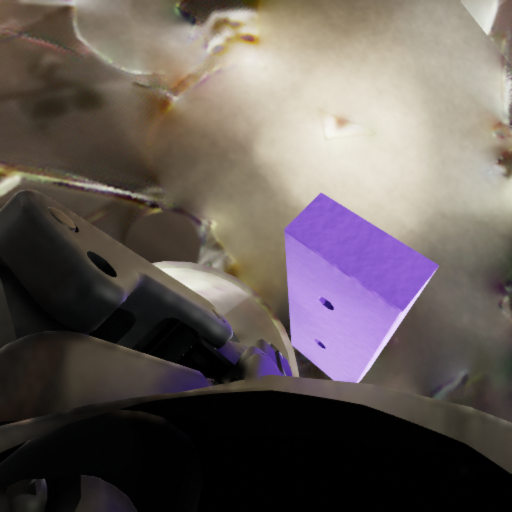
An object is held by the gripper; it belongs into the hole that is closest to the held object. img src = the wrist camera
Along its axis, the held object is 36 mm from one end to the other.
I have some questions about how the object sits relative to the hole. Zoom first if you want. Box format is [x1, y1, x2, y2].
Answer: [240, 240, 360, 360]
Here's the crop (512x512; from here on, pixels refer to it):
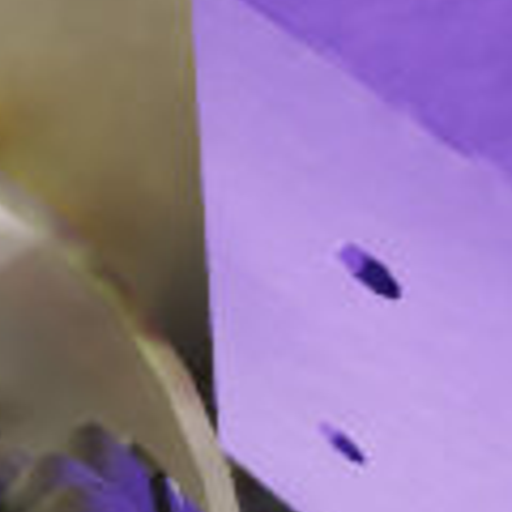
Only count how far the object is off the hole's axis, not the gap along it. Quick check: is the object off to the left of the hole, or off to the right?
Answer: It's off to the left.
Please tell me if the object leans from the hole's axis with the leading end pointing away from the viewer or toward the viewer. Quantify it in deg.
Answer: Toward, 8°
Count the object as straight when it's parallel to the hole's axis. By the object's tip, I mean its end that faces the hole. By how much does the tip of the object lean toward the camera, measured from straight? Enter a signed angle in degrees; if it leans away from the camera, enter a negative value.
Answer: 8°
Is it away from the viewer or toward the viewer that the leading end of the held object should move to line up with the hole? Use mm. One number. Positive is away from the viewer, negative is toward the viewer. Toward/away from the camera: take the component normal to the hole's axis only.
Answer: -2
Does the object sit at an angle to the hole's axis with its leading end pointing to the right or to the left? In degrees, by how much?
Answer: Right, 1°
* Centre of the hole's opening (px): [368, 271]
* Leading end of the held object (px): [150, 456]
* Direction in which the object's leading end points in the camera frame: [0.69, -0.70, 0.16]
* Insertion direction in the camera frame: [0.68, -0.67, 0.30]
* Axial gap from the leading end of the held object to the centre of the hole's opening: 27 mm
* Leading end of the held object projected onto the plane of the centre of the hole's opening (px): [334, 249]
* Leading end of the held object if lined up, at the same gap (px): [183, 482]
